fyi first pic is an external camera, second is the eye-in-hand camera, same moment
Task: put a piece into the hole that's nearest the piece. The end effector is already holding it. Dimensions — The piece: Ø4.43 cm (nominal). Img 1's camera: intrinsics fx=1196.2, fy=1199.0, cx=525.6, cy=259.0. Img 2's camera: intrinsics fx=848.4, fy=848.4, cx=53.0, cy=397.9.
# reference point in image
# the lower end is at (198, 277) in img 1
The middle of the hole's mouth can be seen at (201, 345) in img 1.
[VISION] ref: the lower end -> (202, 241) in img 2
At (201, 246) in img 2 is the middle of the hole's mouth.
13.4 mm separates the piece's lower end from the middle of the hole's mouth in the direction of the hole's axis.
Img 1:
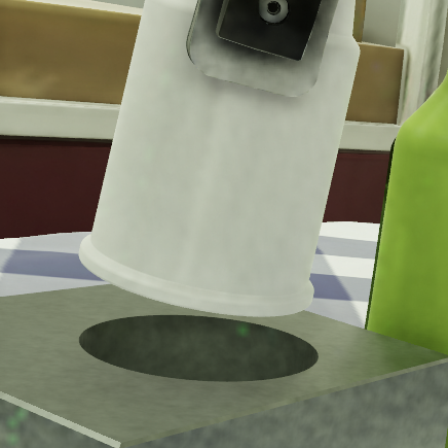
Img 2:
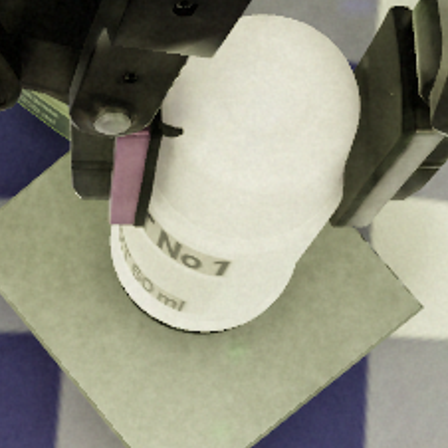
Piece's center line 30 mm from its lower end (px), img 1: (232, 126)
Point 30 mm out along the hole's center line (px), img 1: (217, 194)
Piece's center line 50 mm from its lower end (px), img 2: (243, 150)
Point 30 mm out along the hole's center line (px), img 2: (213, 216)
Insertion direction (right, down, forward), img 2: [0.08, 0.04, 1.00]
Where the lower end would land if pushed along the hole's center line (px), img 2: (198, 253)
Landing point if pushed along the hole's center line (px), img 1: (191, 343)
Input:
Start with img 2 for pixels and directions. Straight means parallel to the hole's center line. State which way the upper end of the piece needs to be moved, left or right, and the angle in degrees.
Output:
Left, 3 degrees
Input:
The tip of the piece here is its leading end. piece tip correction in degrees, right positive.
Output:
3
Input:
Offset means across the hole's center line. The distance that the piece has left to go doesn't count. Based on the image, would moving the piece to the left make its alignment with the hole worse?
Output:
Yes
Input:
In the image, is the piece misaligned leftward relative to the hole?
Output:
Yes
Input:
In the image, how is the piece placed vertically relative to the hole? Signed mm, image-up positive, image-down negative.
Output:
-1.9 mm
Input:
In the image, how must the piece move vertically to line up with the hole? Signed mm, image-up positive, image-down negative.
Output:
+1.9 mm
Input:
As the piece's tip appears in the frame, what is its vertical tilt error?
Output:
Tip tilted down
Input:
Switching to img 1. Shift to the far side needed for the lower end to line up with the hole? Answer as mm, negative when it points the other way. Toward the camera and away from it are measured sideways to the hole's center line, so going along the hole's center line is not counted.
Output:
-0.6
